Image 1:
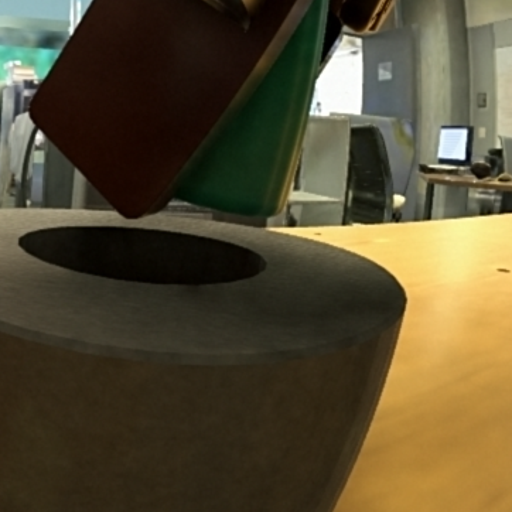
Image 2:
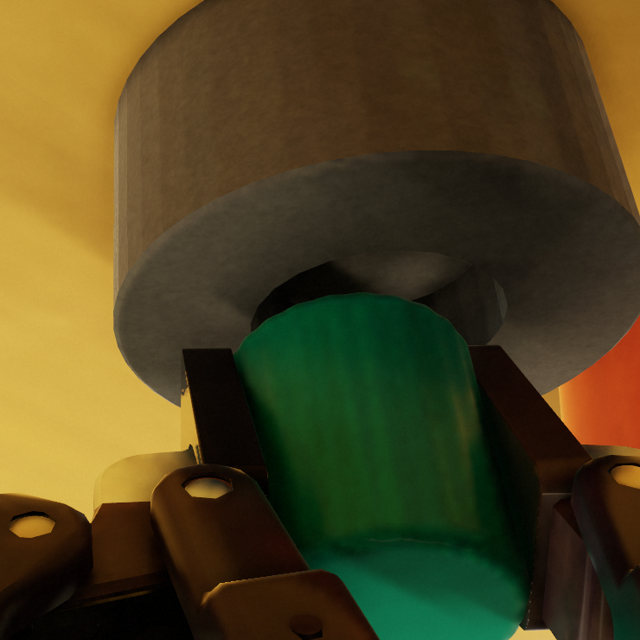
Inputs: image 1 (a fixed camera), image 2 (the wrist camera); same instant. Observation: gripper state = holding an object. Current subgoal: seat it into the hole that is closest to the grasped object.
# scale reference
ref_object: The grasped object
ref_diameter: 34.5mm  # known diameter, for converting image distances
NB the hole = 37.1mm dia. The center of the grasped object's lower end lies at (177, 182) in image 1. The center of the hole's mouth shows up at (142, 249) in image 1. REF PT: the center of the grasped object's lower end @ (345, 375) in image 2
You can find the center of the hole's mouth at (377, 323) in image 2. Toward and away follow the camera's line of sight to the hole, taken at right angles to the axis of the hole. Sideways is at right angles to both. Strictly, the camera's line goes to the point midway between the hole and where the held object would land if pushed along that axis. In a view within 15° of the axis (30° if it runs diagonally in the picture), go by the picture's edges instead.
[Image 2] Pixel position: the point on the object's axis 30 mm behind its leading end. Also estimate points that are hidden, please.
(378, 559)

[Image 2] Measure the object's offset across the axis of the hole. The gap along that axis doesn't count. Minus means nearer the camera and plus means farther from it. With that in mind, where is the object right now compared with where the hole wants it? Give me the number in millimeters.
-3 mm

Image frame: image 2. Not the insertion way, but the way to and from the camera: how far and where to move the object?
3 mm farther from the camera

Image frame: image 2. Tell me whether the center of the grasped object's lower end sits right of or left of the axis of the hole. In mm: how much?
left, 5 mm

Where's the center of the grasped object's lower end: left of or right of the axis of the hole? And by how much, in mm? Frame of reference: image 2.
left, 5 mm

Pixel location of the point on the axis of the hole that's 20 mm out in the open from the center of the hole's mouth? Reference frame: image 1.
(155, 110)

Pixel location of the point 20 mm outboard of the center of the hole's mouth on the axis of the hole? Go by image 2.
(396, 448)

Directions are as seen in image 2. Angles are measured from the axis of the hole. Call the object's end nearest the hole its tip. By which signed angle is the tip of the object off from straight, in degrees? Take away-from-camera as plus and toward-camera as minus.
+12.8°

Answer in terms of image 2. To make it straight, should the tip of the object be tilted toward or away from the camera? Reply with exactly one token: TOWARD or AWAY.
TOWARD

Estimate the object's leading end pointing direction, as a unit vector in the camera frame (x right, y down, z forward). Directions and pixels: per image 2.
[-0.01, -0.65, 0.76]

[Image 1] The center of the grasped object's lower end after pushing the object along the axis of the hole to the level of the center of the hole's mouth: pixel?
(170, 245)

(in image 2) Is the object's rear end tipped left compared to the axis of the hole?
no

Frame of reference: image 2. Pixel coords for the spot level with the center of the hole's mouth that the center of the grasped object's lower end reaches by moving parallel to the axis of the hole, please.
(338, 316)
